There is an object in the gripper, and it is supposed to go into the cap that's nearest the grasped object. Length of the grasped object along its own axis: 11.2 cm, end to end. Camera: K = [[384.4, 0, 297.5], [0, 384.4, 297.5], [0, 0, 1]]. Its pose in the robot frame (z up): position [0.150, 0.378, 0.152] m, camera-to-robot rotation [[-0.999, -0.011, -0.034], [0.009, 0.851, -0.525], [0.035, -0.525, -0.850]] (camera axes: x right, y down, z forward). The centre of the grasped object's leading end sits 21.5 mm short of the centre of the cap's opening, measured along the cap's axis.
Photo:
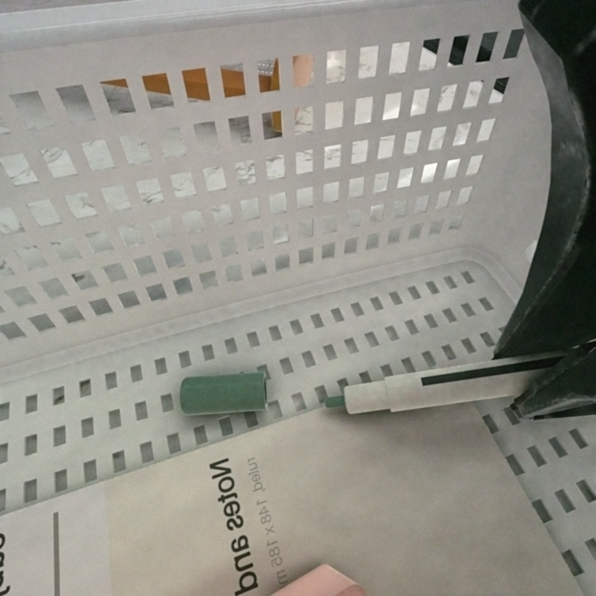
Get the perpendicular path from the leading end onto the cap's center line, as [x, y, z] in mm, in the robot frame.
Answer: [0.4, -5.9, 1.8]

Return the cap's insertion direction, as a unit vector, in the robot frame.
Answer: [1.00, 0.06, -0.04]

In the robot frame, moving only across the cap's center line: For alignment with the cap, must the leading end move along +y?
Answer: No

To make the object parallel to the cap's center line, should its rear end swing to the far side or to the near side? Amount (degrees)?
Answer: 14° to the far side

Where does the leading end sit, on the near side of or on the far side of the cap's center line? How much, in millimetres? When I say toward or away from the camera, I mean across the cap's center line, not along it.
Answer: Hard to tell from this view: somewhere between 3.0 mm to the near side and 19.0 mm to the far side. I'd look again from closer, or from another side.

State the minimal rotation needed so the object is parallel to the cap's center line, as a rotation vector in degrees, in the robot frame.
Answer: [1, -14, 0]

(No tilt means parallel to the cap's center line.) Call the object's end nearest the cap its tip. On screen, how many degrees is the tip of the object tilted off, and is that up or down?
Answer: 4°, down

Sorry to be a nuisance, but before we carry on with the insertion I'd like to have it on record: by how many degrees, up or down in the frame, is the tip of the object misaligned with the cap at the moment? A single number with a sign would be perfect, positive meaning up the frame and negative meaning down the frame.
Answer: -4°

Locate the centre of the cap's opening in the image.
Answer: [265, 390]

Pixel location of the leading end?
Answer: [324, 403]

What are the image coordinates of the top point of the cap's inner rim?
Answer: [264, 376]

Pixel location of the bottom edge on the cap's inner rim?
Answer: [266, 404]

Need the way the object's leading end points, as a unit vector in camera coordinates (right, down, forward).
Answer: [-0.96, 0.19, 0.18]

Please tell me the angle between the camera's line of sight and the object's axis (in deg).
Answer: 81

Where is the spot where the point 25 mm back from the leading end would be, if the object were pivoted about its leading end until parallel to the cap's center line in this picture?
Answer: [391, 398]

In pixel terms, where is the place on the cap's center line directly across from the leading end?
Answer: [323, 386]

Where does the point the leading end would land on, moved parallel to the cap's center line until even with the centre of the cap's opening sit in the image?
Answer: [266, 407]
